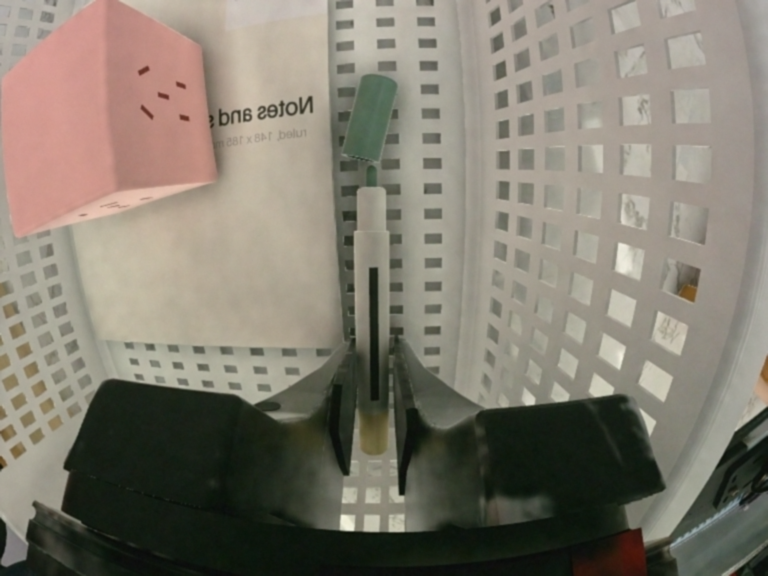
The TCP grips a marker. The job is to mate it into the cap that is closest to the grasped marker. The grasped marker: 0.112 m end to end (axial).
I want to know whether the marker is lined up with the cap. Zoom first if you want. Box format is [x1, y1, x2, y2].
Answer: [310, 140, 440, 270]
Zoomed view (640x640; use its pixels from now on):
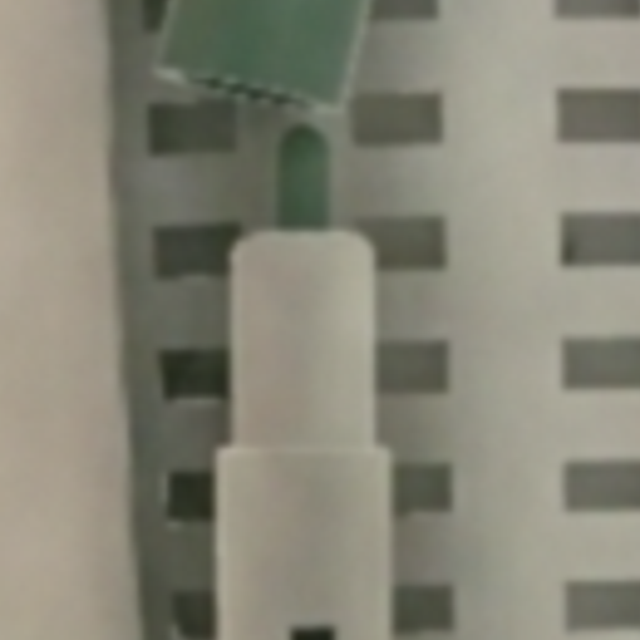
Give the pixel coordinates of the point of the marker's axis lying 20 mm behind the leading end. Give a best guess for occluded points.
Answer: [303, 405]
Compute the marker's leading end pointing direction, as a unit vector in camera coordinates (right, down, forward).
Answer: [0.00, -0.98, -0.19]
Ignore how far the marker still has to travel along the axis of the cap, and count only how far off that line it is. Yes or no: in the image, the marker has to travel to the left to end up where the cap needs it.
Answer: Yes
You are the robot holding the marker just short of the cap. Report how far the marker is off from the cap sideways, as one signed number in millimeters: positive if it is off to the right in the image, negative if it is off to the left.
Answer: +4.3 mm
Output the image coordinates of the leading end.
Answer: [302, 125]
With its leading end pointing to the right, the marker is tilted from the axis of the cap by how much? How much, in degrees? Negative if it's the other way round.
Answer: -13
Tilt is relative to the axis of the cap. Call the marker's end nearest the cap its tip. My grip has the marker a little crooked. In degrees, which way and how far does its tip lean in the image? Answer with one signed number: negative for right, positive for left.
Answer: 13°
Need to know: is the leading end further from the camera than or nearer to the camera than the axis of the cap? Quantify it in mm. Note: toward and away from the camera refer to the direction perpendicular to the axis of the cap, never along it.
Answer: Unclear from this view: probably between 17.0 mm nearer and 2.0 mm further. A closer look or another angle would help.
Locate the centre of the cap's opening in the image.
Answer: [248, 91]
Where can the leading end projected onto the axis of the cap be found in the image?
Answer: [243, 113]
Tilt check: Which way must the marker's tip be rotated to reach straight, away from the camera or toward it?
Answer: The tip must be rotated 5° toward the camera.
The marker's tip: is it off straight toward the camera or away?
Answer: Away, by 5°.
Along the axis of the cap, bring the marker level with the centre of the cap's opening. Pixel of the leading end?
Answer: [308, 103]
